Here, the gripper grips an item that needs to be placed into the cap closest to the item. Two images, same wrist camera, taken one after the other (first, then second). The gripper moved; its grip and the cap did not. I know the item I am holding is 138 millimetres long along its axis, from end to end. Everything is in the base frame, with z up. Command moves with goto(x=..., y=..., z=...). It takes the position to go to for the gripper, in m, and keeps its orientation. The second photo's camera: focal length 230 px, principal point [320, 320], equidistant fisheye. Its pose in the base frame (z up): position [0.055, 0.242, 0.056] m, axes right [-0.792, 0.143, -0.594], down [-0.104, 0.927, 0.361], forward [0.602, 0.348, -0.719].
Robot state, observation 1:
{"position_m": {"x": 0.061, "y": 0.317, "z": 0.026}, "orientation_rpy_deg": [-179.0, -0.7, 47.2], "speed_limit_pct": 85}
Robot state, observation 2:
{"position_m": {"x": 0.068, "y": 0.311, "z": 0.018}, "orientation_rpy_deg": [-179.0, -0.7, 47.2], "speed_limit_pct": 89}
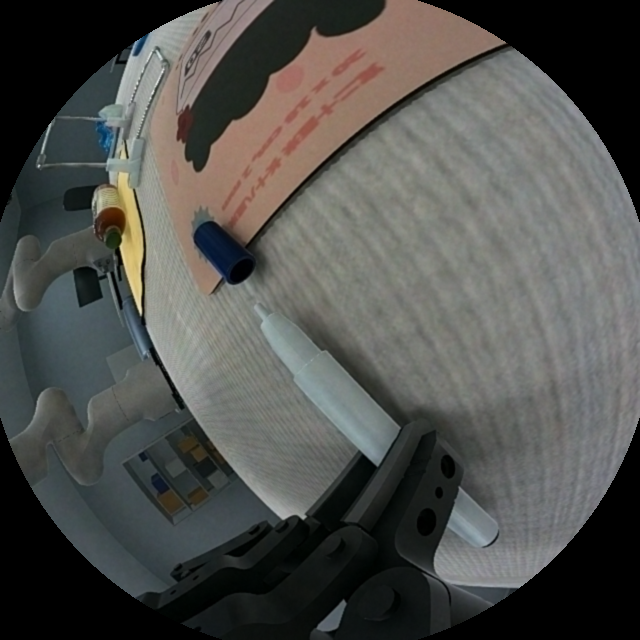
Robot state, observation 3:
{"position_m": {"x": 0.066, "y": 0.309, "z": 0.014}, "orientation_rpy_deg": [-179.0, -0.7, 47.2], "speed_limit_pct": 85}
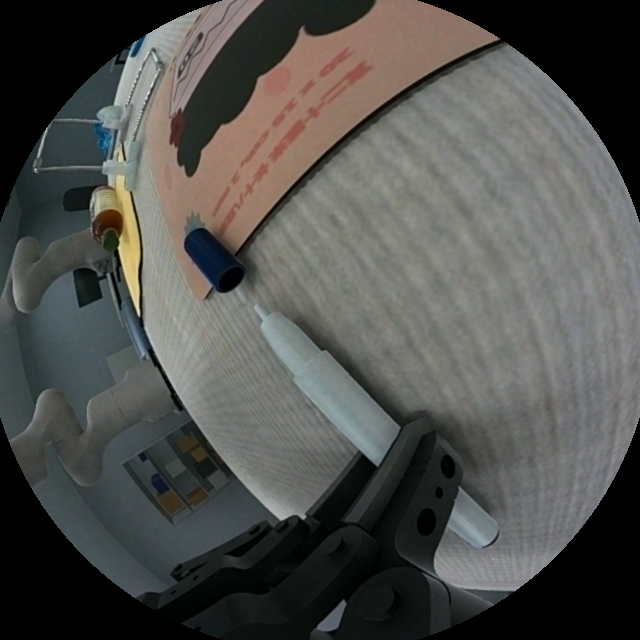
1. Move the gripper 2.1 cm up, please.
goto(x=0.066, y=0.309, z=0.035)

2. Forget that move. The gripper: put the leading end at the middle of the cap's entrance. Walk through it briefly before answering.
Now at {"x": 0.066, "y": 0.309, "z": 0.014}
Move by {"x": 0.018, "y": -0.009, "z": -0.003}
x: 0.066 + 0.018 = 0.084
y: 0.309 - 0.009 = 0.300
z: 0.014 - 0.003 = 0.011
=> goto(x=0.084, y=0.300, z=0.011)
